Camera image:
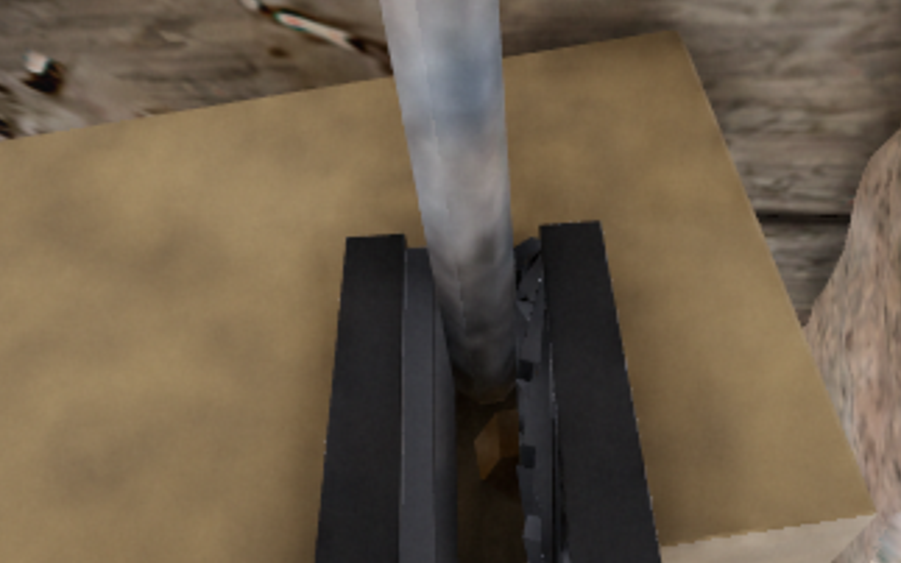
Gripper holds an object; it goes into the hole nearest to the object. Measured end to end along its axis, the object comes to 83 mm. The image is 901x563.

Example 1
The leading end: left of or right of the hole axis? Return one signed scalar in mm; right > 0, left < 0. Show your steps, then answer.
Leading end at (486, 376), hole at (523, 452)
Gap along the axis ≈ 4.5 mm
Pushed straight in, it lands at (488, 391)
Its miss has a component of 31.9 px left
Scale that way ≈ 7.72 px/mm
Offset = 31.9 / 7.72 = 4.1 mm
Answer: -4.1
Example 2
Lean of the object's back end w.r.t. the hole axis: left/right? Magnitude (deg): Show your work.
Leading end at (486, 376)
50 mm back along its center line: (452, 111)
If it were straight, that would be at (461, 117)
The difference has a component of 8.4 px left
At about 11.8 px/mm, that's 8.4 / 11.8 = 0.7 mm
Its back end leans asin(0.7 / 50) = 1° that way, so its leading end points right
Answer: left, 1 degree
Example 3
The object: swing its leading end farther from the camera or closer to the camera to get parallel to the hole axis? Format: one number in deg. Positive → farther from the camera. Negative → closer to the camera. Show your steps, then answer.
If it were straight, the object would be seen about 26° from end-on
It's seen about 27° from end-on
Its back end leans 27 - 26 = 1° farther from the camera, so its leading end points closer to the camera
Answer: +1
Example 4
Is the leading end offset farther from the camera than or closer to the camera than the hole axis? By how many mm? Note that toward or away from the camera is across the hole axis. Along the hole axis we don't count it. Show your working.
Leading end at (486, 376), hole at (523, 452)
Gap along the axis ≈ 4.5 mm
Pushed straight in, it lands at (488, 391)
Its miss has a component of 62.4 px farther from the camera
Scale that way ≈ 7.19 px/mm
Offset = 62.4 / 7.19 = 8.7 mm
Answer: farther, 8.7 mm
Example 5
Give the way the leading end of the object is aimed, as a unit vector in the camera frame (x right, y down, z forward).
[0.12, 0.56, 0.82]
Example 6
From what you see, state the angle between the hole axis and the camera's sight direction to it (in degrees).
21 degrees
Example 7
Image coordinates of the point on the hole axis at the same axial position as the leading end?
(523, 438)
